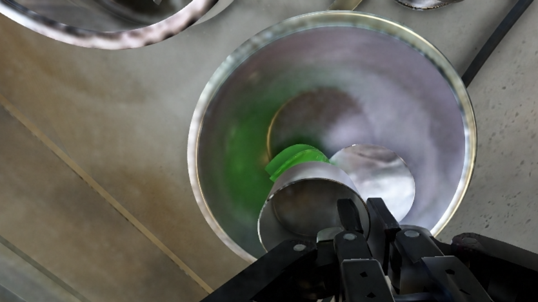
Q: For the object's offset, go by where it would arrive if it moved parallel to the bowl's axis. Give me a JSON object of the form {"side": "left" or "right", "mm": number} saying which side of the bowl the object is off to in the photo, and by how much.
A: {"side": "left", "mm": 11.7}

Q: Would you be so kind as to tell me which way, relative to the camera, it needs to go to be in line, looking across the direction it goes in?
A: Away from the camera

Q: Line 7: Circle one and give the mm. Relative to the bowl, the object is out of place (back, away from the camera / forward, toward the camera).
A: Forward, toward the camera, 12.9 mm
